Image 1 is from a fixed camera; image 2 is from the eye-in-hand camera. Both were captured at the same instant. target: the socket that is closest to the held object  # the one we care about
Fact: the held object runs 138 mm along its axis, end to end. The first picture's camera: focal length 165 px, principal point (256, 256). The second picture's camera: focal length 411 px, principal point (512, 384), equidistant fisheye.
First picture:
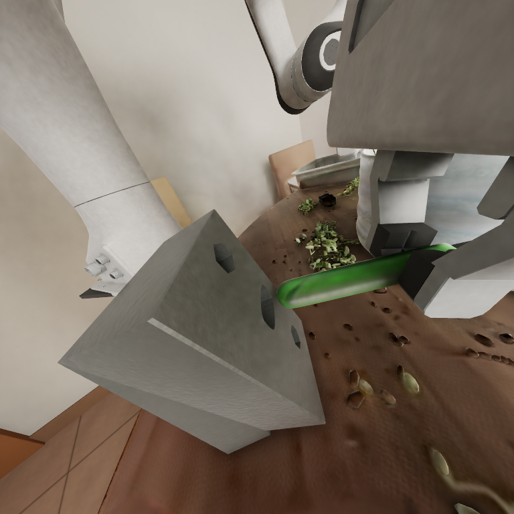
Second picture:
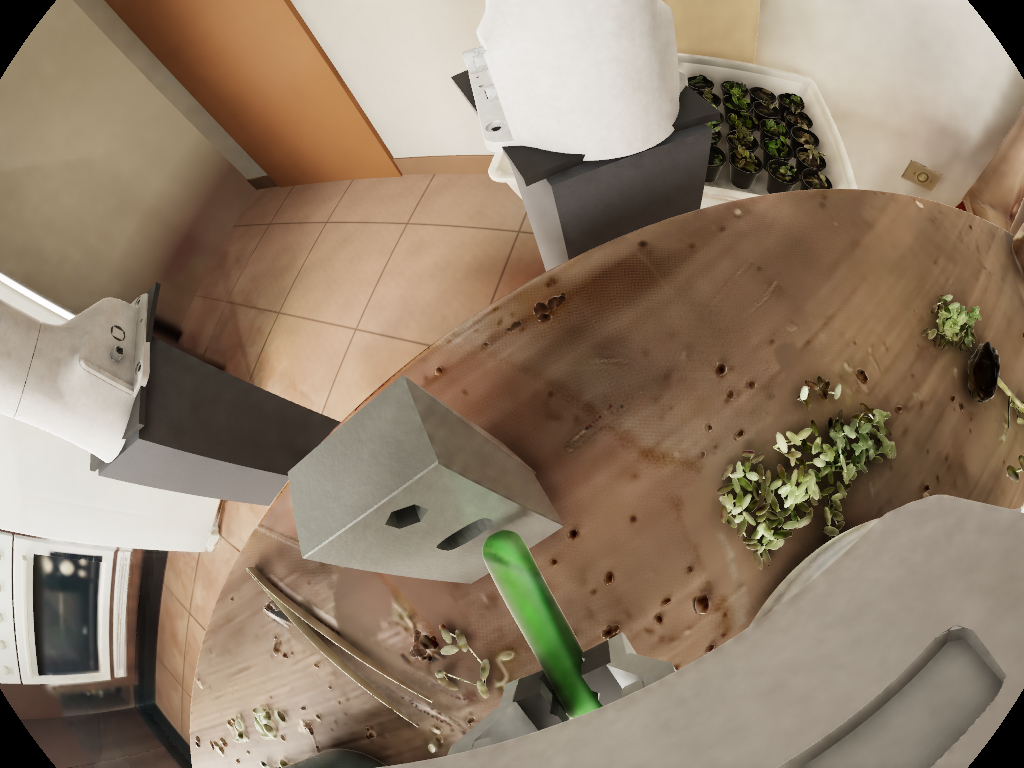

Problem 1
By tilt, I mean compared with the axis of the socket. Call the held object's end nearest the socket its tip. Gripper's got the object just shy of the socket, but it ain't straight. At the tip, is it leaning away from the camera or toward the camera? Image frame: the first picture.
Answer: Toward
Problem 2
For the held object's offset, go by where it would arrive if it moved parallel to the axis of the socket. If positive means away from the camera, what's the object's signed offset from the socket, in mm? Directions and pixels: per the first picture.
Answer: +9 mm
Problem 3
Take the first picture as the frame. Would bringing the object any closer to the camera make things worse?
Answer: No
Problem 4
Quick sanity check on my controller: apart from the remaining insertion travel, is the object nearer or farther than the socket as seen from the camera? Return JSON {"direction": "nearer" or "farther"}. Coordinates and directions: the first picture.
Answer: {"direction": "farther"}
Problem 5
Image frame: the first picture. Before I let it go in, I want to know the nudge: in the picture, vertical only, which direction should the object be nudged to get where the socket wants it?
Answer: Down
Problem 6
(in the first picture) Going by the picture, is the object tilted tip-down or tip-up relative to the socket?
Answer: tip-up
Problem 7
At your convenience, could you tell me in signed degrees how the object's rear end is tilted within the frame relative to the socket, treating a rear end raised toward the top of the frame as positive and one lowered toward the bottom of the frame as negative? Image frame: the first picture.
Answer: -8°
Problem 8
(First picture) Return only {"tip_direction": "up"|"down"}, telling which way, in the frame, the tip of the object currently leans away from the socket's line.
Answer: {"tip_direction": "up"}
